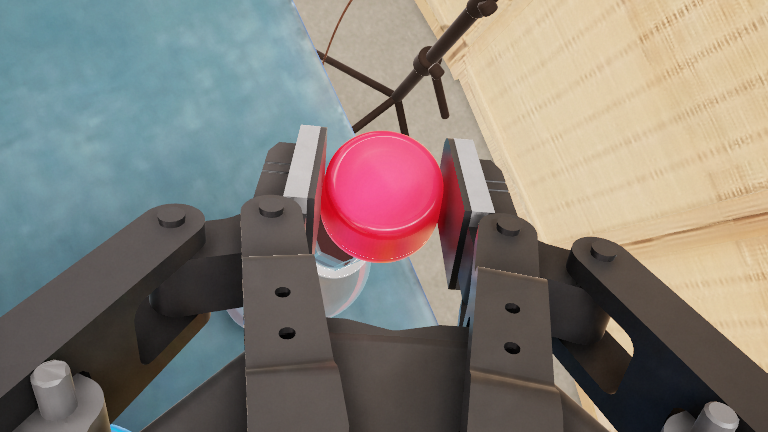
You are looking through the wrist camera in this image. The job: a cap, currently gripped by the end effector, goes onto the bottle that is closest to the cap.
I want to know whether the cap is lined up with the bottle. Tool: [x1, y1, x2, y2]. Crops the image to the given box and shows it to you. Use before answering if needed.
[230, 30, 510, 310]
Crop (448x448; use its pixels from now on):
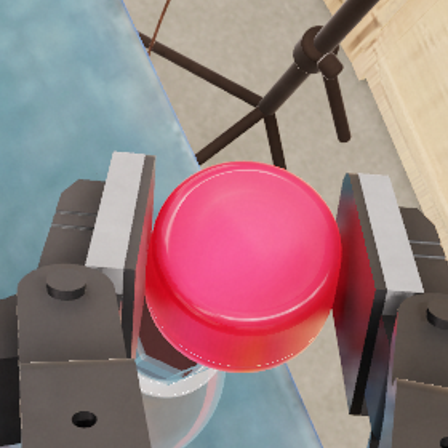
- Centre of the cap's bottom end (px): [239, 283]
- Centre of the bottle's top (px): [182, 319]
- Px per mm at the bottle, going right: 4.3
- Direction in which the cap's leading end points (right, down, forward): [-0.09, 0.37, 0.92]
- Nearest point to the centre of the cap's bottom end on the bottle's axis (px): [268, 255]
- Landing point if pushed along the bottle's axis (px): [159, 341]
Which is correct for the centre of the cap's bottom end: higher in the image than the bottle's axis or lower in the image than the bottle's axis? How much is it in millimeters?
Lower, 5.3 mm
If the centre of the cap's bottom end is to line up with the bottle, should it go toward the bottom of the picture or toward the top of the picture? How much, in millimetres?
Up, 5.3 mm
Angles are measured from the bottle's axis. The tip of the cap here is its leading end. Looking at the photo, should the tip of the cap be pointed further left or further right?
It should be pointed further left.
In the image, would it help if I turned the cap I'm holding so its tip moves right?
No
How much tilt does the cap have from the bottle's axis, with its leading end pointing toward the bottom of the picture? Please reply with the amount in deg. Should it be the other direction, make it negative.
10
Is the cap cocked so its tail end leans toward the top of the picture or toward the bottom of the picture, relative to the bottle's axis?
Up
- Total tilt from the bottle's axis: 15°
